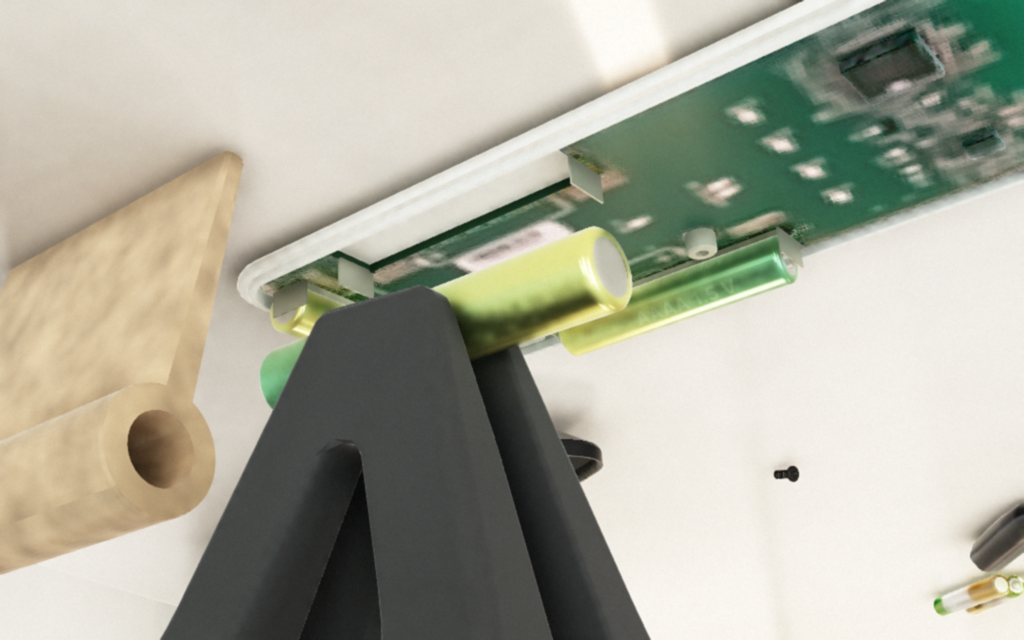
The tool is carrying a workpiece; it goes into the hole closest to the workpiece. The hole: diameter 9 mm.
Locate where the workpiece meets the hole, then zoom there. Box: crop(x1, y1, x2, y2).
crop(70, 270, 360, 560)
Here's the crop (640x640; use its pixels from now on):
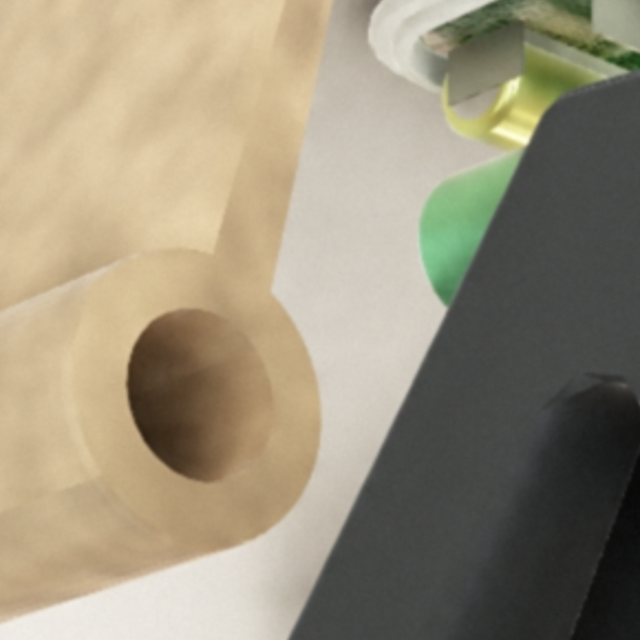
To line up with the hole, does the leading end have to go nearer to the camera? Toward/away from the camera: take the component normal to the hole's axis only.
yes
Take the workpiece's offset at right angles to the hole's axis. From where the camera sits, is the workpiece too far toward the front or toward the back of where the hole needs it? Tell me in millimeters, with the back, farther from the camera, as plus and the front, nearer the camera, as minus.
+2 mm
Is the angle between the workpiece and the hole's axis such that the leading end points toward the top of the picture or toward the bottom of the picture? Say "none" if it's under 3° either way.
none
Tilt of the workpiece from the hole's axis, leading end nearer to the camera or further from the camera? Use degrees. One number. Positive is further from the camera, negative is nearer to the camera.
-0.1
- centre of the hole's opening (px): (201, 394)
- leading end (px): (461, 258)
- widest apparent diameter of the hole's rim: 178 px
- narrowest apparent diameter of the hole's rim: 140 px
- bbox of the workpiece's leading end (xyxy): [399, 179, 520, 337]
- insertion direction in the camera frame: [-0.79, 0.30, 0.53]
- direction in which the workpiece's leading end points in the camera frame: [-0.80, 0.28, 0.53]
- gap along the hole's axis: 18 mm
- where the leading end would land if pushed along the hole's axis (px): (222, 350)
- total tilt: 0.9°
